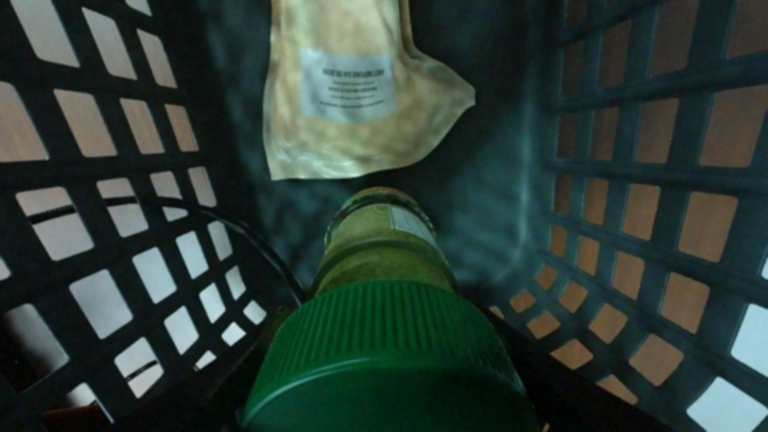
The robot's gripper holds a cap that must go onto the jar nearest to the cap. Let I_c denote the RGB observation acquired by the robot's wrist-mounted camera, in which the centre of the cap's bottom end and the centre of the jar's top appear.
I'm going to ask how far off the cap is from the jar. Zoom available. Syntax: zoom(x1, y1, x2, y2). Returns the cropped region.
zoom(240, 92, 580, 432)
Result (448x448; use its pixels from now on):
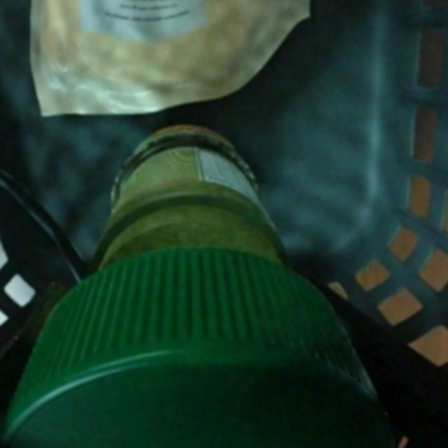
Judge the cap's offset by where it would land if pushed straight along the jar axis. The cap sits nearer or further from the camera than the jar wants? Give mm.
Nearer, 4.5 mm.
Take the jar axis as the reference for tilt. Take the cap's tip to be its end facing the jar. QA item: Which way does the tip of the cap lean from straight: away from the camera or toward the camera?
The tip leans 6° toward the camera.
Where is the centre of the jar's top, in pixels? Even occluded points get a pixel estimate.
(192, 314)
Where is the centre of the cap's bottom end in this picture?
(192, 367)
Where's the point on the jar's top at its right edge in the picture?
(295, 311)
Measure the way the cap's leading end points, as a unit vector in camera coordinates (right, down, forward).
[-0.02, -0.39, 0.92]
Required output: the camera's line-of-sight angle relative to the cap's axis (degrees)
56 degrees
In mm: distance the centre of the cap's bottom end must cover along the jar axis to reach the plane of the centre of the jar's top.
20.7 mm
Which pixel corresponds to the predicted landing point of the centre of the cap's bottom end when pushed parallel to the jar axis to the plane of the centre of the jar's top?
(191, 301)
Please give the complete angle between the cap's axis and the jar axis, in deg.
6 degrees
